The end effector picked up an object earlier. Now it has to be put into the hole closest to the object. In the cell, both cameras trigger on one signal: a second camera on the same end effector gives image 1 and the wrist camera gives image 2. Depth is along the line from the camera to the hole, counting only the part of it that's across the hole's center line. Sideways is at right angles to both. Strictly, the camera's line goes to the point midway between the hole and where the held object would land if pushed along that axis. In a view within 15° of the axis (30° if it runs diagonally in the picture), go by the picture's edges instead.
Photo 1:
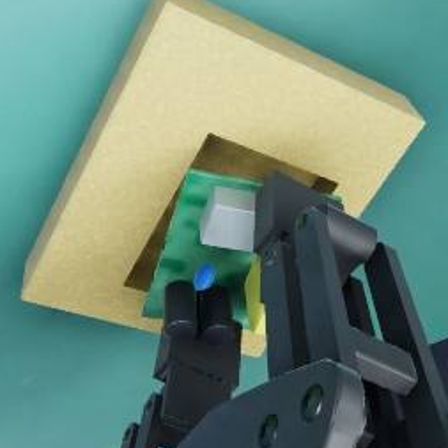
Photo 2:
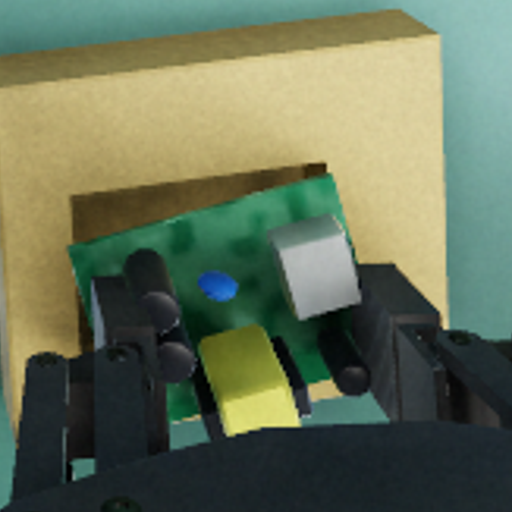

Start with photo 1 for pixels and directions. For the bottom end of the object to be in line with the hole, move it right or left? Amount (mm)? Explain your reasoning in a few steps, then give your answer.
Leading end at (236, 257), hole at (229, 235)
Gap along the axis ≈ 9.4 mm
Pushed straight in, it lands at (230, 233)
Its miss has a component of 1.1 px right
Scale that way ≈ 3.98 px/mm
Offset = 1.1 / 3.98 = 0.3 mm
Final answer: 0.3 mm left

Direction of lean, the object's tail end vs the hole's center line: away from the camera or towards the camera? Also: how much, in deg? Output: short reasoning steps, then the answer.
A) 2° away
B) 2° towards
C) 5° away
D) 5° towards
If it were straight, the object would be seen about 41° from end-on
It's seen about 46° from end-on
Its tail end leans 46 - 41 = 5° away from the camera, so its leading end points towards the camera
Final answer: C

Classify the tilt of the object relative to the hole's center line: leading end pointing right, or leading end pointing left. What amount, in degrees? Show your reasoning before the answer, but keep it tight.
Leading end at (236, 257)
10 mm back along its center line: (239, 288)
If it were straight, that would be at (243, 285)
The difference has a component of 4.3 px left
At about 4.38 px/mm, that's 4.3 / 4.38 = 1.0 mm
Its tail end leans asin(1.0 / 10) = 6° that way, so its leading end points right
Final answer: 6° right

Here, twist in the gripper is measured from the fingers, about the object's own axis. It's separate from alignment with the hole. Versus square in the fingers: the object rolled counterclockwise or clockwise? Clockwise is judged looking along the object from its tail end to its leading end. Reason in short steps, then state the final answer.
Across its leading end, its midline runs from (162, 246) to (306, 268)
Square in the fingers, that would run from (168, 233) to (298, 279)
So it's rolled about 13° counterclockwise
Final answer: counterclockwise

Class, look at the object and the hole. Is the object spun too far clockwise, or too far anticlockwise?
anticlockwise

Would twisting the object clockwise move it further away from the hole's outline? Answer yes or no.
No

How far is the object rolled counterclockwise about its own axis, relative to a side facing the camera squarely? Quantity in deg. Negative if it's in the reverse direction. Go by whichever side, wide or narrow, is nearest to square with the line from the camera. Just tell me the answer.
-21

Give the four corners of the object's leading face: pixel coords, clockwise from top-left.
(187, 167), (341, 196), (275, 329), (141, 313)

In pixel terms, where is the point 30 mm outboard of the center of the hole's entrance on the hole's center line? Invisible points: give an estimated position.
(250, 319)

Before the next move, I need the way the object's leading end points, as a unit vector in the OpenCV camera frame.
[-0.12, -0.62, 0.78]

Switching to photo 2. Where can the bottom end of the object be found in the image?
(225, 302)

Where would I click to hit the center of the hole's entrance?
(204, 272)

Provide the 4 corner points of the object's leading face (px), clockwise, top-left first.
(66, 245), (331, 171), (383, 359), (122, 431)

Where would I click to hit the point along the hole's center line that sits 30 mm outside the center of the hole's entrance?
(270, 381)

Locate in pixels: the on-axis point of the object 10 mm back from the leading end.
(240, 338)

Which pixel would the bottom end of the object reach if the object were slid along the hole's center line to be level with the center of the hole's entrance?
(206, 271)

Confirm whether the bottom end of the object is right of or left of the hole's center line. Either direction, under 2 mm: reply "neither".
neither
